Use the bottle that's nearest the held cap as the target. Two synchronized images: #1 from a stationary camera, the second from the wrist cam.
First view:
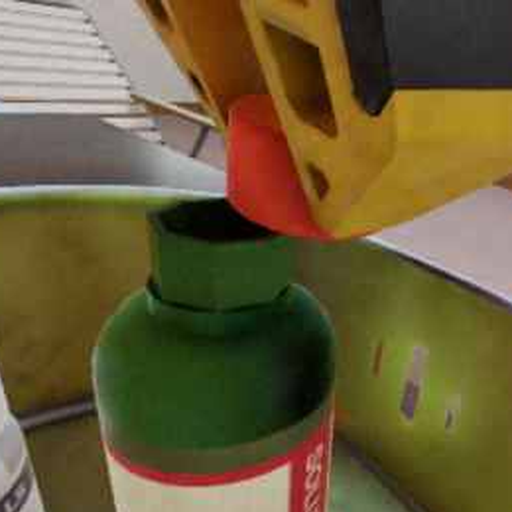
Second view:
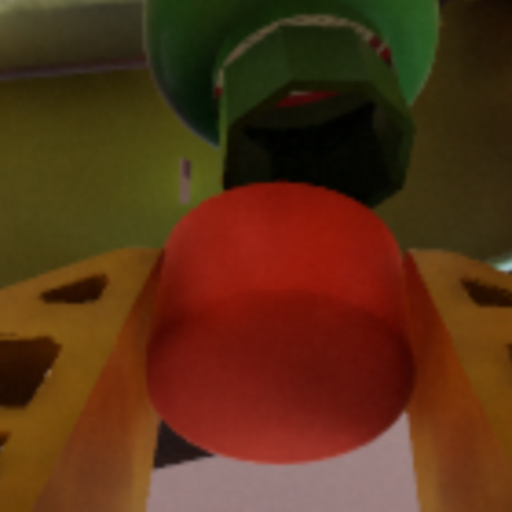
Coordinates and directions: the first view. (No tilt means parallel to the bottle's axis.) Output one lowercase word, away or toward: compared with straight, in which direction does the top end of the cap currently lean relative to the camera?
toward
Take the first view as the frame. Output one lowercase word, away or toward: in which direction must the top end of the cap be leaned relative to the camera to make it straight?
away
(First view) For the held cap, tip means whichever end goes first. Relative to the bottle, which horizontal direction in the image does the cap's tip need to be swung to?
Right
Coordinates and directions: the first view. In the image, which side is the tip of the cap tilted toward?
Left
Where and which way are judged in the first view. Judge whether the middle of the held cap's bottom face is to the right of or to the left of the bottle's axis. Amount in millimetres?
Right, 14.0 mm
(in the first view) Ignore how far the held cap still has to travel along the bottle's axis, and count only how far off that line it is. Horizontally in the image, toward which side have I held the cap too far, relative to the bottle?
The right.
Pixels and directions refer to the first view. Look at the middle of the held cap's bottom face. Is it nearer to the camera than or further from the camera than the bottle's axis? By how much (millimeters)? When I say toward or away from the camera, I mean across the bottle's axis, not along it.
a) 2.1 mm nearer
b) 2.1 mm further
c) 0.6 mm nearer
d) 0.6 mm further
b
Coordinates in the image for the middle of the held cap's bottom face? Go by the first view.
[312, 203]
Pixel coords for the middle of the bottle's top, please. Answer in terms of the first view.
[223, 218]
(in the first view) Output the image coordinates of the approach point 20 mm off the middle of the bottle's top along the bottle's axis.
[218, 87]
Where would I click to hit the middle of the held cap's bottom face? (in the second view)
[281, 269]
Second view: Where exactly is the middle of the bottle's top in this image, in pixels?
[317, 159]
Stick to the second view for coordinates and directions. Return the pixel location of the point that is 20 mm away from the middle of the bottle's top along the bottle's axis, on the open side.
[351, 310]
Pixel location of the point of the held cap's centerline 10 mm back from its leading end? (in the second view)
[280, 346]
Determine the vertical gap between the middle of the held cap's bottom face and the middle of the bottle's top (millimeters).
2.6 mm
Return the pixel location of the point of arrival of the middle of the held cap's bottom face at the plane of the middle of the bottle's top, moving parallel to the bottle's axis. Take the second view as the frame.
[279, 251]
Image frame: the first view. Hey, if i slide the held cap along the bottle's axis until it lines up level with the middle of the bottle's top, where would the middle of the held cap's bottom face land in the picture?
[311, 217]
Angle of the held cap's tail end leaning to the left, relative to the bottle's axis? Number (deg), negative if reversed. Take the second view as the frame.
7
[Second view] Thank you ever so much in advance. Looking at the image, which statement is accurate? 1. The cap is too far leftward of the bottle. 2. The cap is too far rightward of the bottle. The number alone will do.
1
